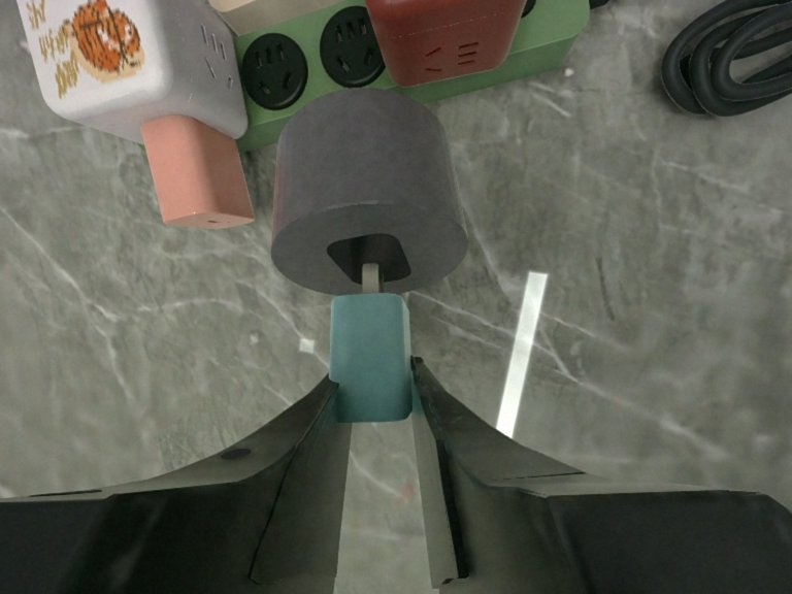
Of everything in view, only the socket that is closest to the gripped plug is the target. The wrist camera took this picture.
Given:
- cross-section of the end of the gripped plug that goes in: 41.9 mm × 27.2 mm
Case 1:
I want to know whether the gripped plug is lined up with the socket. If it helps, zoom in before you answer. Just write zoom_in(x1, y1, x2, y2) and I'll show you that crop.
zoom_in(150, 180, 450, 480)
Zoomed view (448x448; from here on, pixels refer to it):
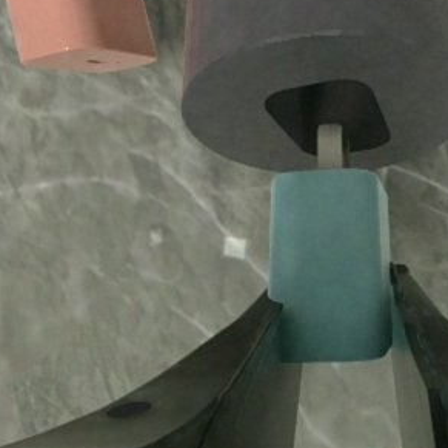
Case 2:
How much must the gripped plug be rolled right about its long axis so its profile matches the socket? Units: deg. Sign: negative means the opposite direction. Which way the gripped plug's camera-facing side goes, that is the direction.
-5
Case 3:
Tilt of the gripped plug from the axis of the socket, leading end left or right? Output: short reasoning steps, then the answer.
Leading end at (334, 131)
50 mm back along its center line: (335, 315)
If it were straight, that would be at (346, 314)
The difference has a component of 10.7 px left
At about 3.96 px/mm, that's 10.7 / 3.96 = 2.7 mm
Its rear end leans asin(2.7 / 50) = 3° that way, so its leading end points right
Answer: right
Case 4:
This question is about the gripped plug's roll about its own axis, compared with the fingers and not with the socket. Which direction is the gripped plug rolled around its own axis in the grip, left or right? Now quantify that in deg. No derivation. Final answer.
9 deg left
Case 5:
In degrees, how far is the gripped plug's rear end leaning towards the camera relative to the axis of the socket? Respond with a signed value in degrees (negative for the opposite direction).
-8
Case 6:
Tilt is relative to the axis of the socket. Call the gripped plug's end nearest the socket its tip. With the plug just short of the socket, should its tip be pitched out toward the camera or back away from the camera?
Back away from the camera
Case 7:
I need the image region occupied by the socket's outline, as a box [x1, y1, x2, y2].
[265, 79, 391, 156]
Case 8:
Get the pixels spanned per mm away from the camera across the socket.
1.6
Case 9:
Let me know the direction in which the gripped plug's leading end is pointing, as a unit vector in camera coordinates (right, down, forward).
[-0.02, -0.97, 0.23]
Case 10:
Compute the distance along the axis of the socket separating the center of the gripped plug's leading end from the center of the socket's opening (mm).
2.7
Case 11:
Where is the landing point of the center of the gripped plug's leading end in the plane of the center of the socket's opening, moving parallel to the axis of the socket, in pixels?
(333, 123)
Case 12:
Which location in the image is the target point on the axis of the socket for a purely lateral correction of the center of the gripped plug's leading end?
(333, 132)
